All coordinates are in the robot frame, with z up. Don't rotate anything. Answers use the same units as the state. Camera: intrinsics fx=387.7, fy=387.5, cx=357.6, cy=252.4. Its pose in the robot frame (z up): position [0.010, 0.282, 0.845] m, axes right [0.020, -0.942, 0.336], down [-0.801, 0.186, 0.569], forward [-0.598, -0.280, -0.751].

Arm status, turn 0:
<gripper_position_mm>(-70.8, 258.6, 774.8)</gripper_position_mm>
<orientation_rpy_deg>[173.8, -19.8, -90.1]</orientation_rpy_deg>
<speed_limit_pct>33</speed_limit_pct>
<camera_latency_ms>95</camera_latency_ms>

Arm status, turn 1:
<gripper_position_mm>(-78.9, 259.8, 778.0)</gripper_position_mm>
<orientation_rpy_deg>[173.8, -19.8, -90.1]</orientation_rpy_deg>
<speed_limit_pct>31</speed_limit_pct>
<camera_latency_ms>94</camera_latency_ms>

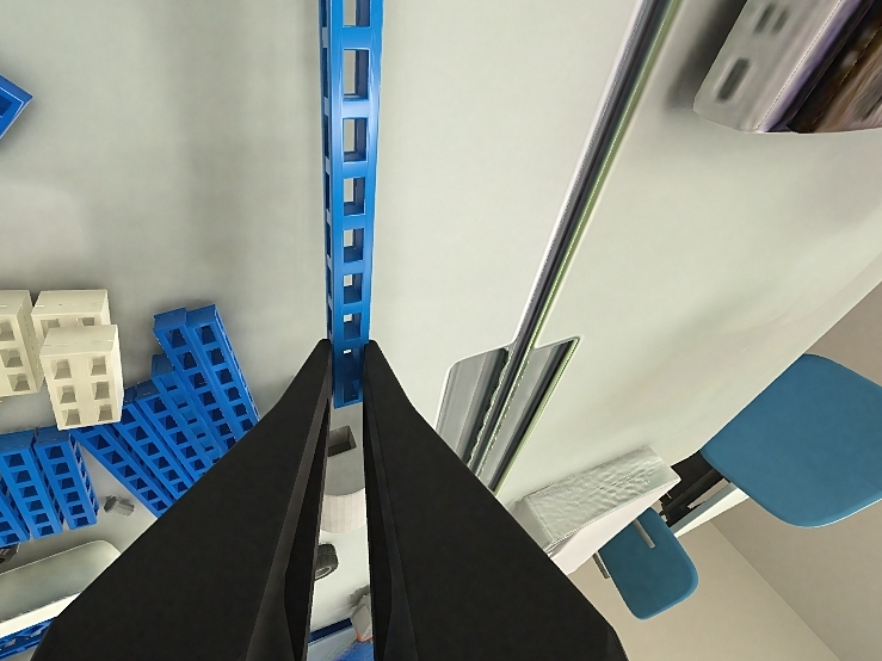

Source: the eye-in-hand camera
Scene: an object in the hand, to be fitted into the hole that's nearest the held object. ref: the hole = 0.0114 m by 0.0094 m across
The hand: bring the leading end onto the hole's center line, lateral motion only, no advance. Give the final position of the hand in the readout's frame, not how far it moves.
(-78.9, 260.3, 769.9)
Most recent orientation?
[173.8, -19.8, -90.1]
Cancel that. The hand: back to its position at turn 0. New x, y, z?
(-70.8, 258.6, 774.8)
